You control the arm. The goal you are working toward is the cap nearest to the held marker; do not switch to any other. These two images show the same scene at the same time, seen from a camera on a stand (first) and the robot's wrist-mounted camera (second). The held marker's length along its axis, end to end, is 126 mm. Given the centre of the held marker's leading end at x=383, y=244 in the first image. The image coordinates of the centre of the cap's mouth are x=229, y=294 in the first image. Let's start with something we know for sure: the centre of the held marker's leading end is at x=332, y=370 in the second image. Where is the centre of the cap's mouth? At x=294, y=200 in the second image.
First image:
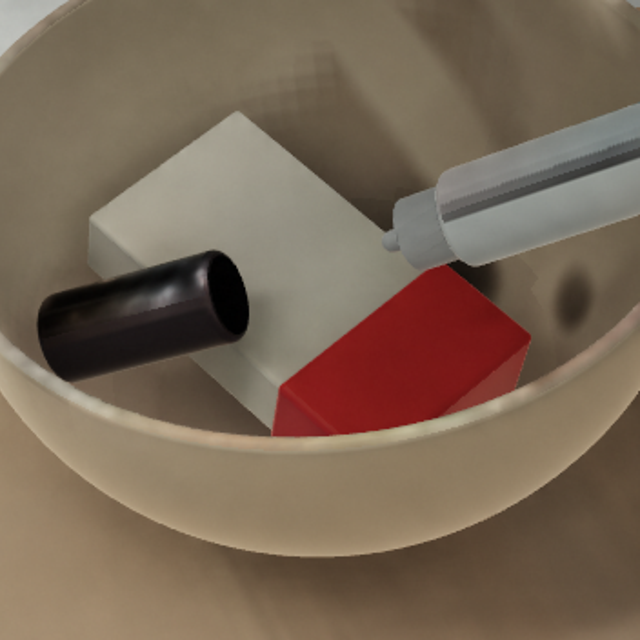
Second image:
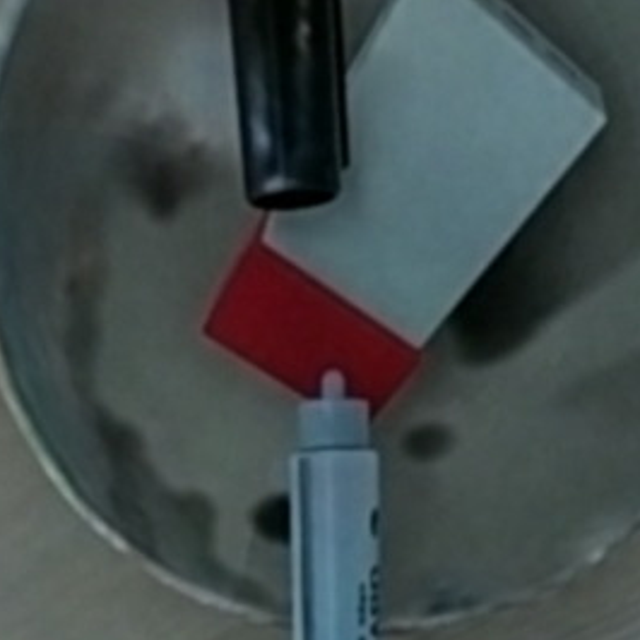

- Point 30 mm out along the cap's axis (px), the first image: x=407, y=247
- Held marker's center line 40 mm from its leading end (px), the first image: x=625, y=163
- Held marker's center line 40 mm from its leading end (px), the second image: x=336, y=611
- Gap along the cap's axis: 24.8 mm
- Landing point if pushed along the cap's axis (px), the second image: x=322, y=200
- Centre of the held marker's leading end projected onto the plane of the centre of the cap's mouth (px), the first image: x=238, y=283

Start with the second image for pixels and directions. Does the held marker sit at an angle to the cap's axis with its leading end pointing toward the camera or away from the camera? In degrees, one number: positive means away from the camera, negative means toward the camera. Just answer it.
+7

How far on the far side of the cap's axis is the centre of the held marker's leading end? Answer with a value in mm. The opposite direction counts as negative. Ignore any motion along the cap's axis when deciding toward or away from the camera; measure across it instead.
+1.8

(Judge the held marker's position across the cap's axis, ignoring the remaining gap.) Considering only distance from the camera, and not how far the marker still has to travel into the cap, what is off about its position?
It is too far from the camera

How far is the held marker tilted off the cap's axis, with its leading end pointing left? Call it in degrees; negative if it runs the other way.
-3

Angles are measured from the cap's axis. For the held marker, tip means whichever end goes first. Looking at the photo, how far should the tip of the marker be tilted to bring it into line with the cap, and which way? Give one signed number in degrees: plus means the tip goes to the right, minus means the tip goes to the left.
-3°

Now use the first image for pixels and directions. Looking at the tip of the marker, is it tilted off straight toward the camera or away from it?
Away

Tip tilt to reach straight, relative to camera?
7° toward the camera.

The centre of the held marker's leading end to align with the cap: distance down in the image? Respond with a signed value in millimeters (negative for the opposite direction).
+1.4

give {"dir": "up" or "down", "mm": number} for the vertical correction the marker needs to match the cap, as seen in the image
{"dir": "down", "mm": 1.4}
